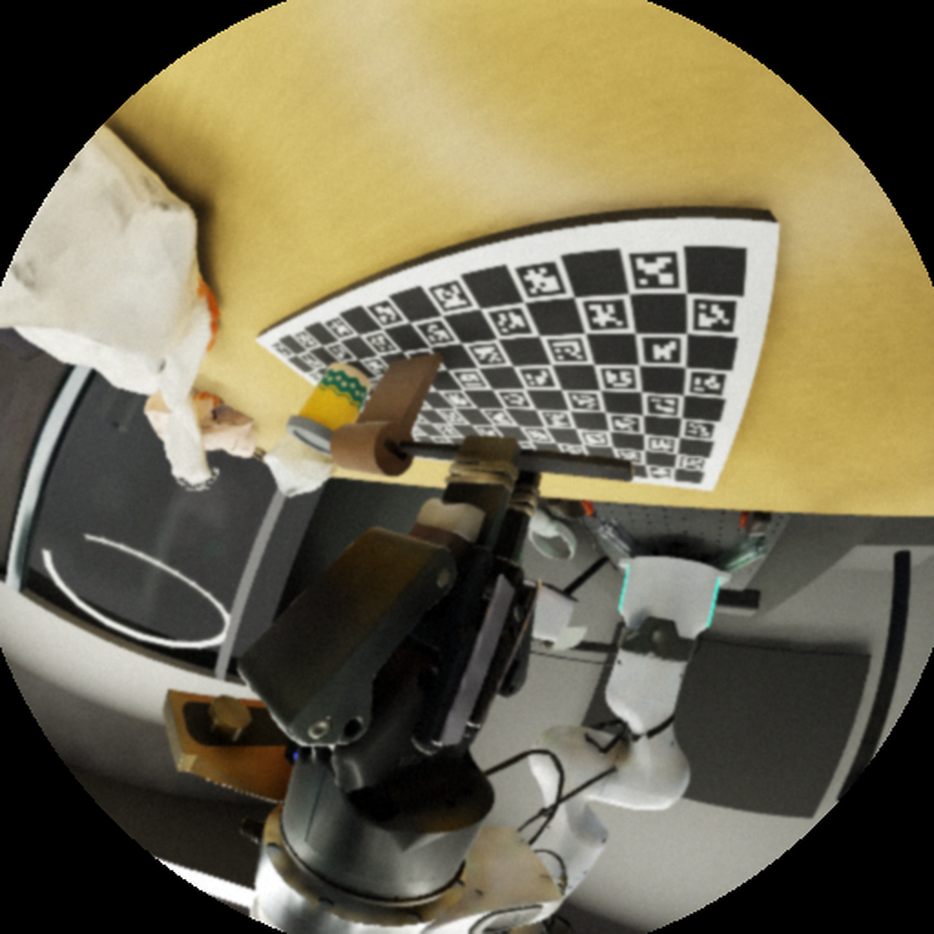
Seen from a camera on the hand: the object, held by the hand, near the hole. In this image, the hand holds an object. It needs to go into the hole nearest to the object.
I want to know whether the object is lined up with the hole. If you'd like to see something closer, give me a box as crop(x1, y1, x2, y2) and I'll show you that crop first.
crop(330, 360, 520, 550)
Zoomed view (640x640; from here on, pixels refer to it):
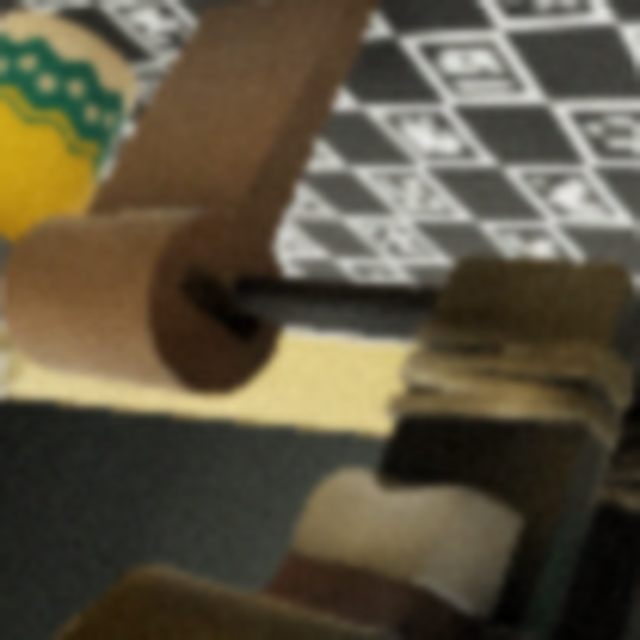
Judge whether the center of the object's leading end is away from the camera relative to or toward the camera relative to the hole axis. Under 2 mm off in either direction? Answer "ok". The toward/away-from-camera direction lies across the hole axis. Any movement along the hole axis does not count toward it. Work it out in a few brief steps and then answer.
Leading end at [253, 300], hole at [220, 304]
Gap along the axis ≈ 1.4 mm
Pushed straight in, it lands at [246, 300]
Its miss has a component of 25.7 px away from the camera
Scale that way ≈ 5.29 px/mm
Offset = 25.7 / 5.29 = 4.9 mm
So: Away
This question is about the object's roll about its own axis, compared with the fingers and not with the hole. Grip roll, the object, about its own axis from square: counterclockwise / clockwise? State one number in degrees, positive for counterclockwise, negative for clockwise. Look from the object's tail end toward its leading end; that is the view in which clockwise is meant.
6
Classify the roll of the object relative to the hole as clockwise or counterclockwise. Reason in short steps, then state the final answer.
Across its leading end, its midline runs from [249, 313] to [257, 288]
Matched to the hole, that would run from [247, 312] to [258, 289]
So it's rolled about 7° counterclockwise
So: Counterclockwise
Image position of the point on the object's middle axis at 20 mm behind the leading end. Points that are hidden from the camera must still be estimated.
[355, 310]
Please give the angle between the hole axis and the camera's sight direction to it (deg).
40
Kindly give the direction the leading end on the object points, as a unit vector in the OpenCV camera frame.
[-0.79, -0.10, 0.61]
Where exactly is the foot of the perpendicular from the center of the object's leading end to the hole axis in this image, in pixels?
[227, 304]
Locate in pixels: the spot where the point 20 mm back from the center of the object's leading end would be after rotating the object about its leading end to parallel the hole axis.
[355, 307]
